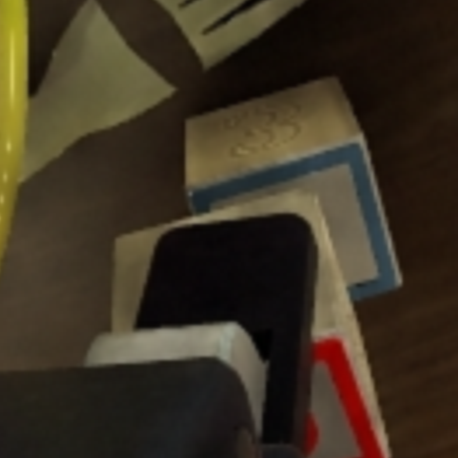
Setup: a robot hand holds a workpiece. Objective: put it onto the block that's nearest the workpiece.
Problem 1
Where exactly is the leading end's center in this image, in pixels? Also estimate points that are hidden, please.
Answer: (240, 281)
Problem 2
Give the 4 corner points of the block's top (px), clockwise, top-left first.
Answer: (186, 193), (361, 142), (401, 288), (239, 335)
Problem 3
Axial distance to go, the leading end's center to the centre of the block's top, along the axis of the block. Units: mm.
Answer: 10.1 mm
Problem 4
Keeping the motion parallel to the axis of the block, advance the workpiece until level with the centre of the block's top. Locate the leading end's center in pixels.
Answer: (237, 249)
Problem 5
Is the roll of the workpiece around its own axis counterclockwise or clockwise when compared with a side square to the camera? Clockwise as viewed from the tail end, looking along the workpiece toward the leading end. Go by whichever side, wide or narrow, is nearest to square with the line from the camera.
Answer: Counterclockwise
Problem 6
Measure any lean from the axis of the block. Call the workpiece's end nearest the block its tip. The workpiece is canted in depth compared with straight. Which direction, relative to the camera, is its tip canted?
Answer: Toward the camera
